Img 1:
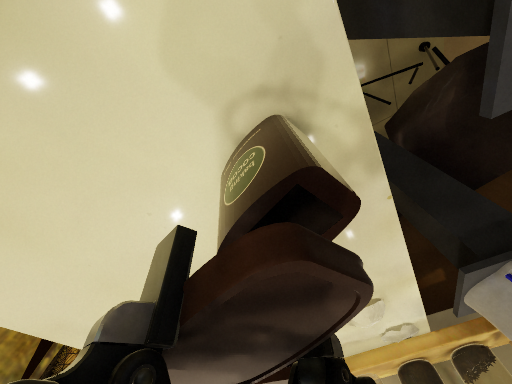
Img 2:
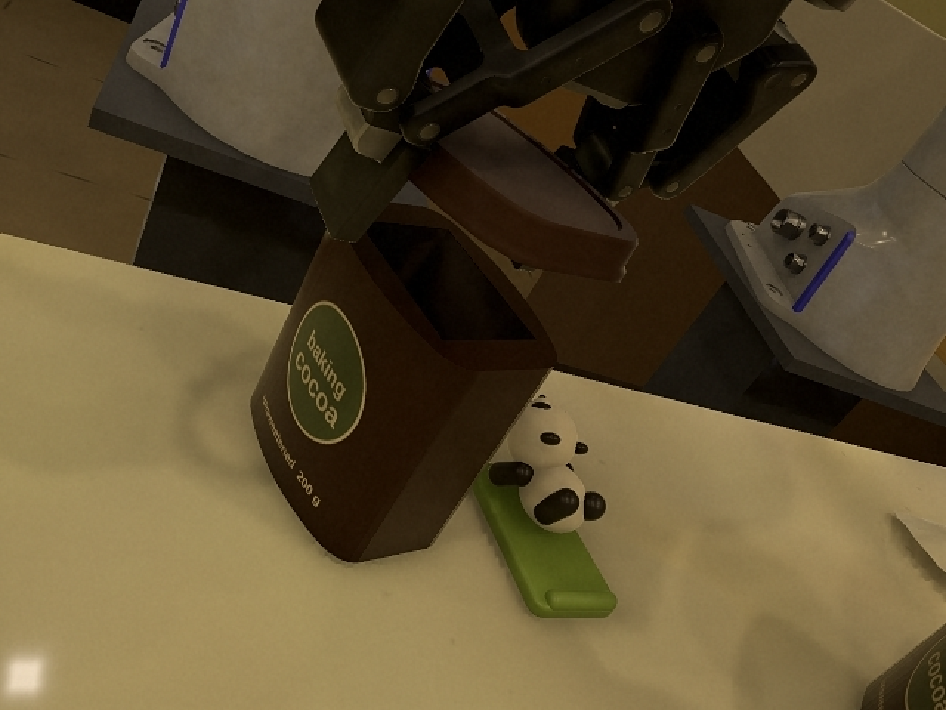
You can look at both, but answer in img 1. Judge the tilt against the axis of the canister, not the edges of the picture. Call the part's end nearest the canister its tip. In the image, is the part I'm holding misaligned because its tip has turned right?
No

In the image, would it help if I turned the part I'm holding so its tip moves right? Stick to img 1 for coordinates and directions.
Yes

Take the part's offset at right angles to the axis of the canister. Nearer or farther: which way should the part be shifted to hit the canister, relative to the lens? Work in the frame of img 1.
Farther

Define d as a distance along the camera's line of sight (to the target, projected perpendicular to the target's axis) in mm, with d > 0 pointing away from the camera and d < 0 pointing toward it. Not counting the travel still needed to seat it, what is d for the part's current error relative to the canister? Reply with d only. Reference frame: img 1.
-8.0

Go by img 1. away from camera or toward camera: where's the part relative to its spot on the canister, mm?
toward camera, 8.0 mm

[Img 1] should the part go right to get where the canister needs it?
yes

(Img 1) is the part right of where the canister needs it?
no
